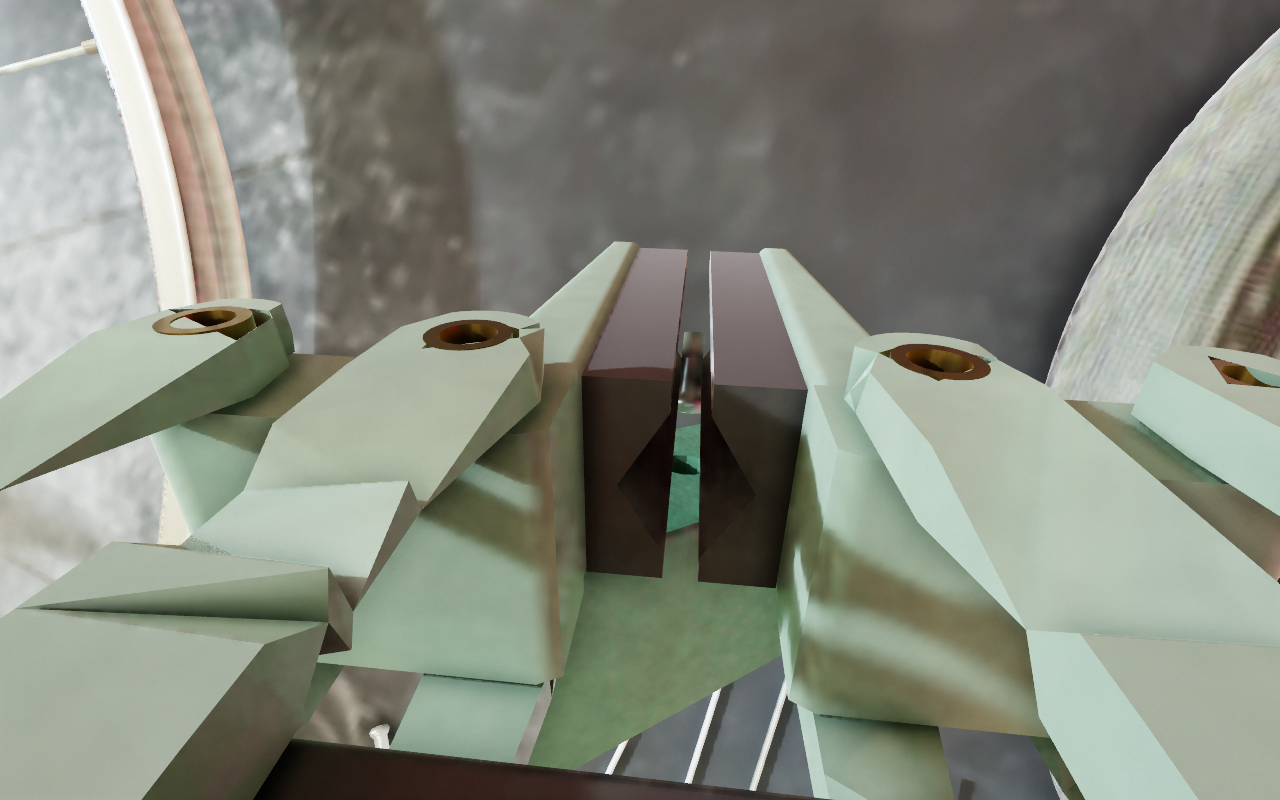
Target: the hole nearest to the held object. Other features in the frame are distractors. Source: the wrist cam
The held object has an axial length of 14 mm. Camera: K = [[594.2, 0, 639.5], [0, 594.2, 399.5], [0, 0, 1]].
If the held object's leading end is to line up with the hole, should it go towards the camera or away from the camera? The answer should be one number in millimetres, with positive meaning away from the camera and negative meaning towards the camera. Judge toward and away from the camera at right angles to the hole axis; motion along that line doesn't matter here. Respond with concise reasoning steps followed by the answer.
Leading end at (688, 413), hole at (684, 464)
Gap along the axis ≈ 9.4 mm
Pushed straight in, it lands at (683, 464)
Its miss has a component of 0.1 px towards the camera
Scale that way ≈ 2.28 px/mm
Offset = 0.1 / 2.28 = 0.0 mm
Answer: 0.0

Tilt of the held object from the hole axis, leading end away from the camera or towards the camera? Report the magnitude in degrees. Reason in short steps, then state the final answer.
If it were straight, the held object would be seen about 72° from end-on
It's seen about 93° from end-on
Its back end leans 93 - 72 = 21° away from the camera, so its leading end points towards the camera
Answer: Towards, 21°

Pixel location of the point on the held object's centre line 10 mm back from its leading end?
(692, 354)

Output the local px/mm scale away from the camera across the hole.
2.3

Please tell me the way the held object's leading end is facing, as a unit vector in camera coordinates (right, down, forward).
[-0.09, 0.99, -0.07]
